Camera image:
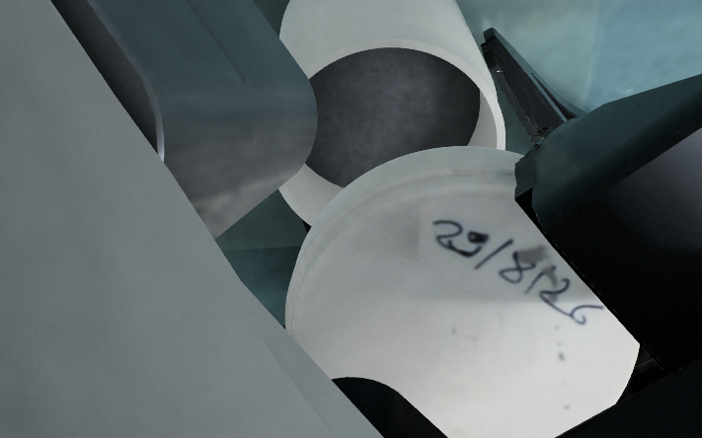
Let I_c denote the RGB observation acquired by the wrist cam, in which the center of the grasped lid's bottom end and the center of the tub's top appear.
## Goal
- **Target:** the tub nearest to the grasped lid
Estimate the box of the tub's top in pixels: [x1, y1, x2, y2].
[270, 38, 506, 247]

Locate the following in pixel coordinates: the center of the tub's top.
[387, 151]

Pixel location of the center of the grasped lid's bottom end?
[458, 298]

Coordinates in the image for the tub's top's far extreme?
[407, 246]

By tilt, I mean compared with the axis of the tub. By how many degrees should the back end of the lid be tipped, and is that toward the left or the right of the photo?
4°, toward the right.

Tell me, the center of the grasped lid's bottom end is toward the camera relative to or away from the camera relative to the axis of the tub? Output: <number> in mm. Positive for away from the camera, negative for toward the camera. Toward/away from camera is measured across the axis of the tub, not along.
12.0

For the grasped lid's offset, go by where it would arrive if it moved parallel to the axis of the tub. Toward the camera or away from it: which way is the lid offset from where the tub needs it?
Away

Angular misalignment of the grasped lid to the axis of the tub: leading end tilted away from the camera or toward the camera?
away

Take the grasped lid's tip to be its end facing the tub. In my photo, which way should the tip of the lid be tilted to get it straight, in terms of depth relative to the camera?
Toward the camera

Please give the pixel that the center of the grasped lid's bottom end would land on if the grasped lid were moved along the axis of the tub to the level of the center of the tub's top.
[433, 189]

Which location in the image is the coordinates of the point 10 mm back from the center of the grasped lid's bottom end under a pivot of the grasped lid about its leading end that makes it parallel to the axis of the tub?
[466, 333]

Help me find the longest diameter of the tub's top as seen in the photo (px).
236 px

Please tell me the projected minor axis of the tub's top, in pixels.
208 px

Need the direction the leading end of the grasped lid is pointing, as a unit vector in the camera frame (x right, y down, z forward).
[0.06, -0.43, 0.90]

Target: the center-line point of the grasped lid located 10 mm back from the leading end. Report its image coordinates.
[461, 328]

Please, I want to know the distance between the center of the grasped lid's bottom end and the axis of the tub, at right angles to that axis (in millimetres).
14.8 mm
